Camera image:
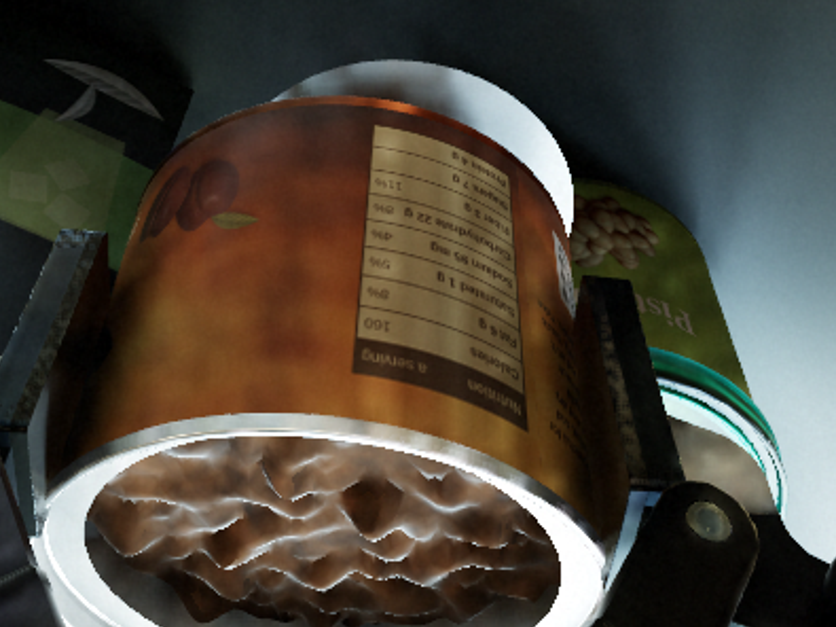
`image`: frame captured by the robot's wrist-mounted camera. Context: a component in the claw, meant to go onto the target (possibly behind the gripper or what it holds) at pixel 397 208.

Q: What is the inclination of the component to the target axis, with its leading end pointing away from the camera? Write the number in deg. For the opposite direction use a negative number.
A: -8
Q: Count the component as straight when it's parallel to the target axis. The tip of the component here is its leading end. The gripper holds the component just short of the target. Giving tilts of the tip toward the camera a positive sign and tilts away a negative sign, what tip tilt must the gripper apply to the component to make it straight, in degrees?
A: -8°
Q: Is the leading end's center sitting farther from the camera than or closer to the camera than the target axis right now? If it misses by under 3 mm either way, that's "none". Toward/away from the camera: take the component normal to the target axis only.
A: none
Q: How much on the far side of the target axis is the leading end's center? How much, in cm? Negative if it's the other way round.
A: 0.23
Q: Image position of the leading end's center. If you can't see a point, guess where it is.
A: [349, 257]
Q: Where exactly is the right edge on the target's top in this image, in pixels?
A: [573, 222]
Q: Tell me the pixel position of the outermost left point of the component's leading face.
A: [136, 239]
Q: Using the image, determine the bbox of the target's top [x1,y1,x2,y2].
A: [225, 60, 573, 336]
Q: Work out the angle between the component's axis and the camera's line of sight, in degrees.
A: 51
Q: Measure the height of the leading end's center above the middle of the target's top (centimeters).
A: 1.25
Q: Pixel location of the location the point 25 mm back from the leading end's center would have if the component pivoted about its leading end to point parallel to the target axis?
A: [339, 360]
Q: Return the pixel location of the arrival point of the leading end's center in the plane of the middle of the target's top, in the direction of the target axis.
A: [354, 213]
